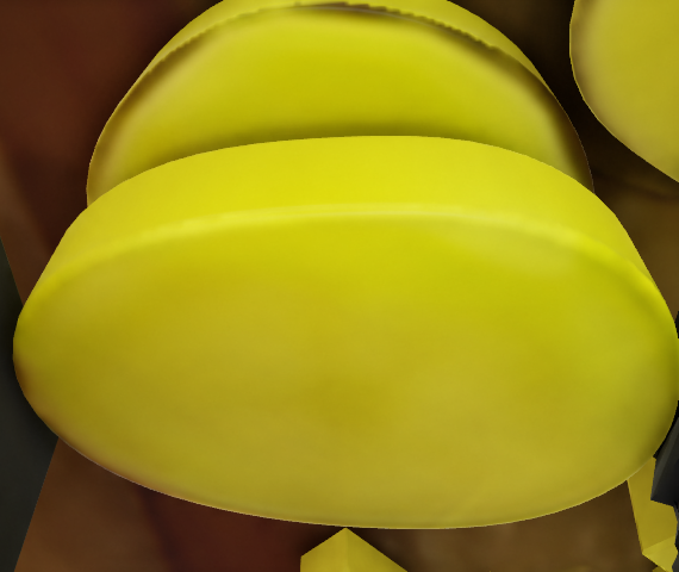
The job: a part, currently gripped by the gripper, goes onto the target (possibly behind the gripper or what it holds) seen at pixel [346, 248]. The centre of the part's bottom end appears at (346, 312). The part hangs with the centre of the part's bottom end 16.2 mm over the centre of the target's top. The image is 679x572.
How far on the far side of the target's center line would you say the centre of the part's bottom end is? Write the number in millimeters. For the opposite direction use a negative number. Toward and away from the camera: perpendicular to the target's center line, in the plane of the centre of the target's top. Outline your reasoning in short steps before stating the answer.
Leading end at (346, 312), target at (346, 248)
Gap along the axis ≈ 16.2 mm
Pushed straight on, it lands at (347, 210)
Its miss has a component of 37.9 px toward the camera
Scale that way ≈ 7.26 px/mm
Offset = 37.9 / 7.26 = 5.2 mm
Answer: -5.2
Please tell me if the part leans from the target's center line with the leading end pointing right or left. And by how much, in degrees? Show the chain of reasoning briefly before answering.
Leading end at (346, 312)
10 mm back along its center line: (346, 397)
If it were straight, that would be at (345, 392)
The difference has a component of 1.0 px right
At about 11.69 px/mm, that's 1.0 / 11.69 = 0.1 mm
Its tail end leans asin(0.1 / 10) = 1° that way, so its leading end points left
Answer: left, 1°
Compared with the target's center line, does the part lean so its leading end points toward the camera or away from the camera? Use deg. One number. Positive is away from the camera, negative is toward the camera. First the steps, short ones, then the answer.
Leading end at (346, 312)
10 mm back along its center line: (346, 397)
If it were straight, that would be at (345, 392)
The difference has a component of 5.9 px away from the camera
At about 7.87 px/mm, that's 5.9 / 7.87 = 0.7 mm
Its tail end leans asin(0.7 / 10) = 4° that way, so its leading end points toward the camera
Answer: -4
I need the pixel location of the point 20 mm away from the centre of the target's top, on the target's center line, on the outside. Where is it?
(344, 380)
